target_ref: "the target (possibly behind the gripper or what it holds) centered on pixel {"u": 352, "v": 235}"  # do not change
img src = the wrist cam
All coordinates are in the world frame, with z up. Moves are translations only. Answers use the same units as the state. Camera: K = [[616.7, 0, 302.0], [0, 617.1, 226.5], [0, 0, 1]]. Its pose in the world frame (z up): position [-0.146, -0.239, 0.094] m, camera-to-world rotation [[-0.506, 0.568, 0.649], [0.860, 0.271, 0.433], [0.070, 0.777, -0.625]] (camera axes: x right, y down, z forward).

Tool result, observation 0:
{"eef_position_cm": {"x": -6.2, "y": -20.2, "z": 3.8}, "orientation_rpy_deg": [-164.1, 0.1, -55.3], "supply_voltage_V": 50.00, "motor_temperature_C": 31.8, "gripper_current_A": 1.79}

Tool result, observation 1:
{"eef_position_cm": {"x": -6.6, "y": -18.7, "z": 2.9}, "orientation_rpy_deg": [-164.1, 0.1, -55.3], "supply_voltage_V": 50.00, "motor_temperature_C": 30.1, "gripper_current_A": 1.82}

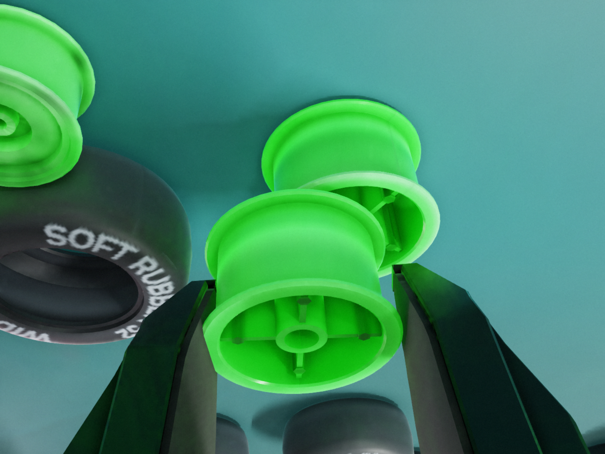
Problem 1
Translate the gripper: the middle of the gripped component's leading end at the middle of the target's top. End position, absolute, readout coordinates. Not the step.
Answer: {"x": -7.2, "y": -17.7, "z": 2.6}
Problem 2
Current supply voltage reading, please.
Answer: 50.00 V
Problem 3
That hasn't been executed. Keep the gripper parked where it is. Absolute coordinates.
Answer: {"x": -6.6, "y": -18.7, "z": 2.9}
